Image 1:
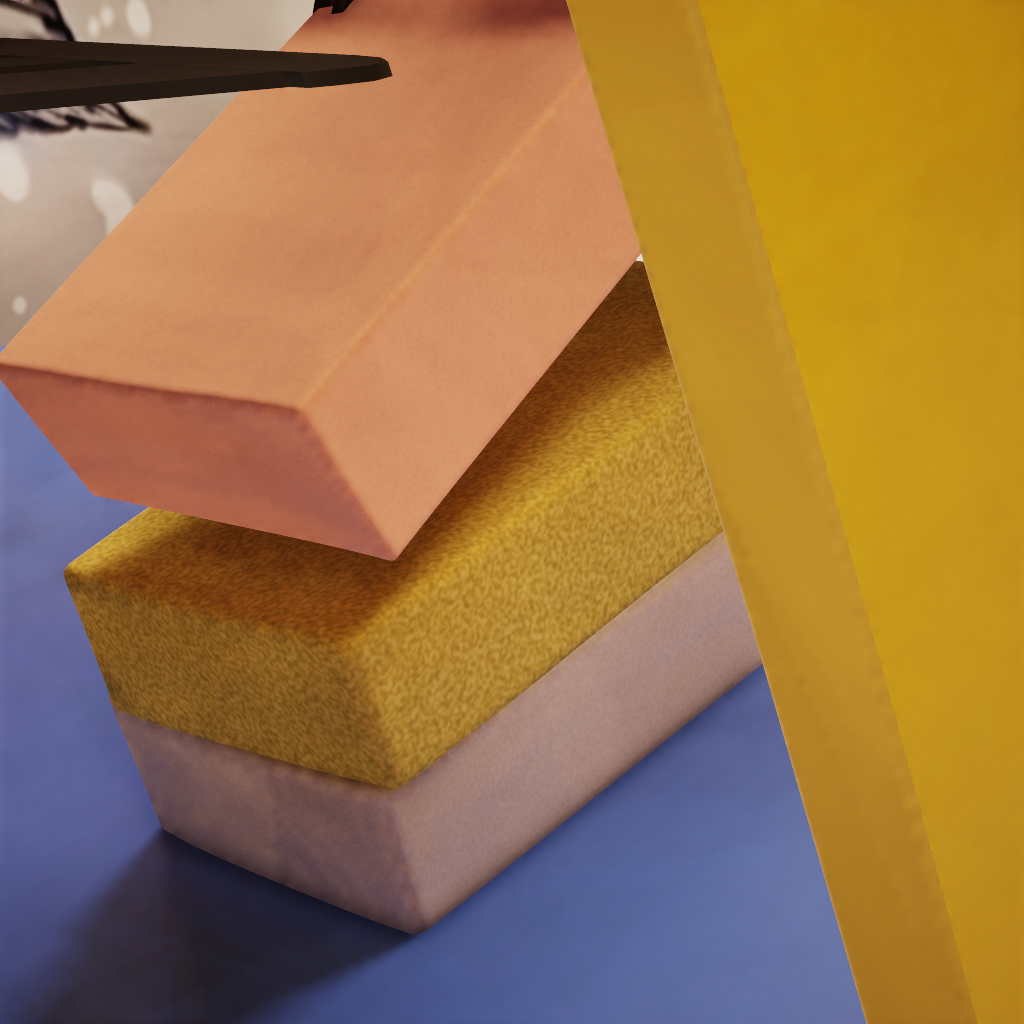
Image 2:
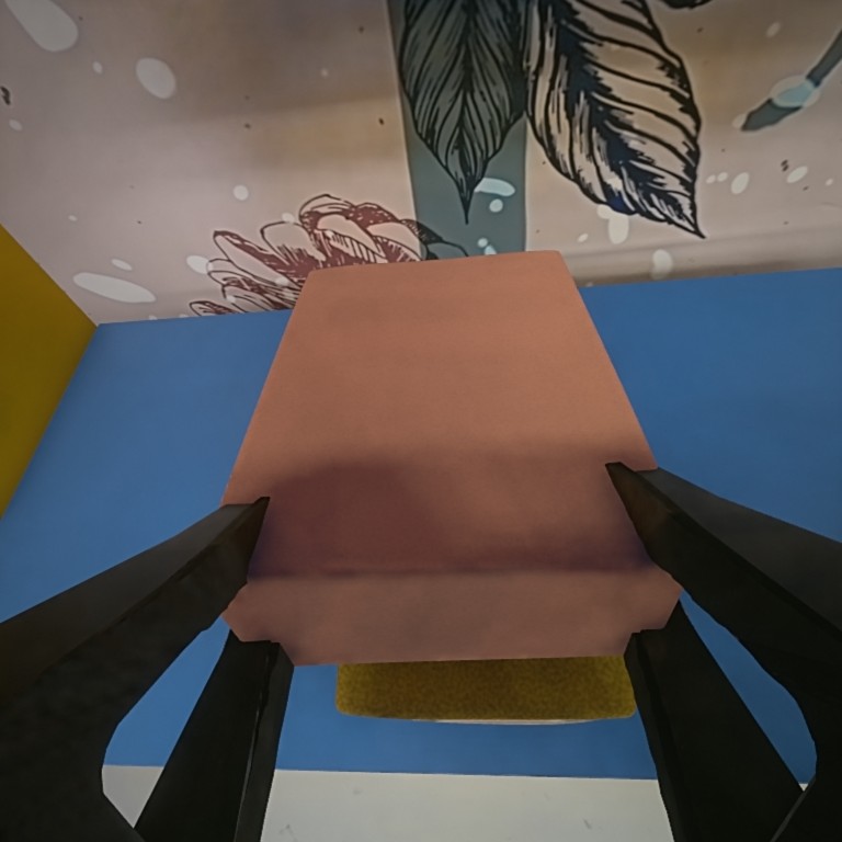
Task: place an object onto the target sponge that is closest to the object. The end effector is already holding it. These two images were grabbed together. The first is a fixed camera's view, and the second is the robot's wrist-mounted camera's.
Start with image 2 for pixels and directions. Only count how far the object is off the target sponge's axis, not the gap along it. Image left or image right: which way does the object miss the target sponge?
Image left
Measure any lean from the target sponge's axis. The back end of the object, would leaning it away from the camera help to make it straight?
No
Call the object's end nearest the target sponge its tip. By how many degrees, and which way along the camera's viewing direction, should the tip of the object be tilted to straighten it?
15° away from the camera
